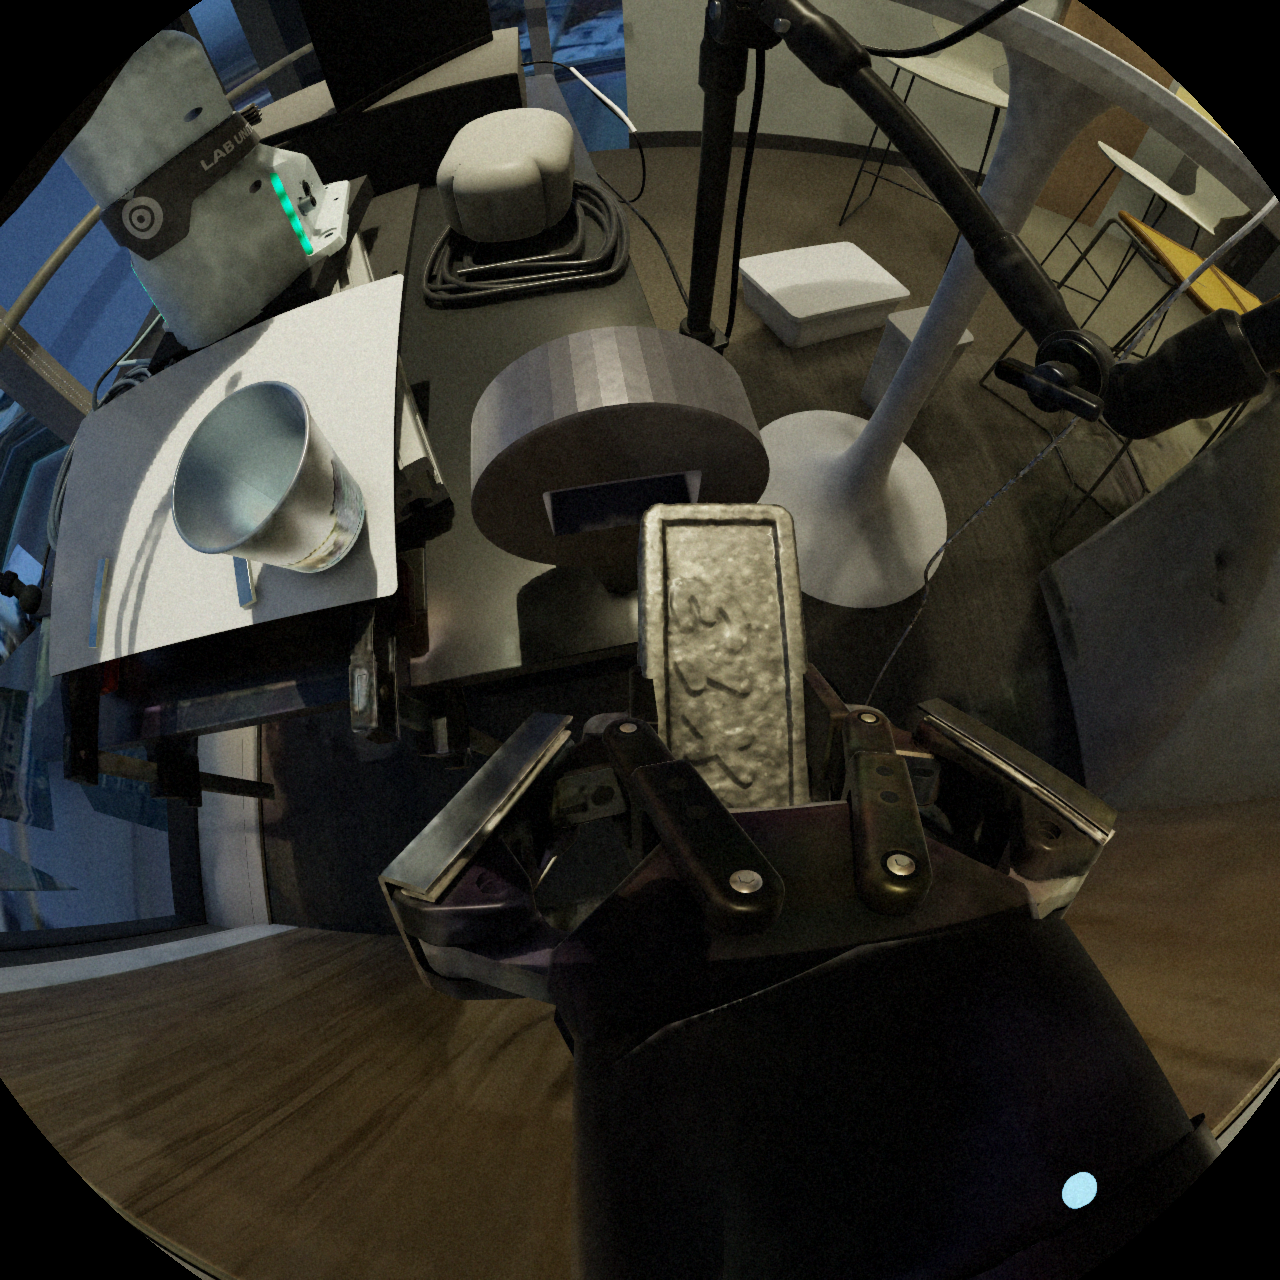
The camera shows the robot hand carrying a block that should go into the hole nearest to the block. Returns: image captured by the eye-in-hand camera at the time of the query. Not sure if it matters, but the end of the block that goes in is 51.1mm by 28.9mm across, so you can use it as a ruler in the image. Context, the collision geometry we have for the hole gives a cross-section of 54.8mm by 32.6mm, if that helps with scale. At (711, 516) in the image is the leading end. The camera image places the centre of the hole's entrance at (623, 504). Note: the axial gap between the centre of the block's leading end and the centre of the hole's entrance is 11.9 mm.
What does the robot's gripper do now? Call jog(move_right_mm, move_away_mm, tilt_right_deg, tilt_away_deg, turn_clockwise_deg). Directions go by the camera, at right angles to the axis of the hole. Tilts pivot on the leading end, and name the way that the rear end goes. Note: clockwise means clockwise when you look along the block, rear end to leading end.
jog(-29.6, -0.2, 8, -4, -1)

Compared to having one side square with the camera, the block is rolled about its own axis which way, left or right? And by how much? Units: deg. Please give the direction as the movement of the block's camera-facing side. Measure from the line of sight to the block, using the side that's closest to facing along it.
right, 10°
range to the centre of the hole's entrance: 19.2 cm
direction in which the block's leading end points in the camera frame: [-0.02, -0.98, 0.18]
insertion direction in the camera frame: [-0.15, -0.95, 0.27]
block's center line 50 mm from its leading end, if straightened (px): (743, 655)
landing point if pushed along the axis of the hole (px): (704, 488)
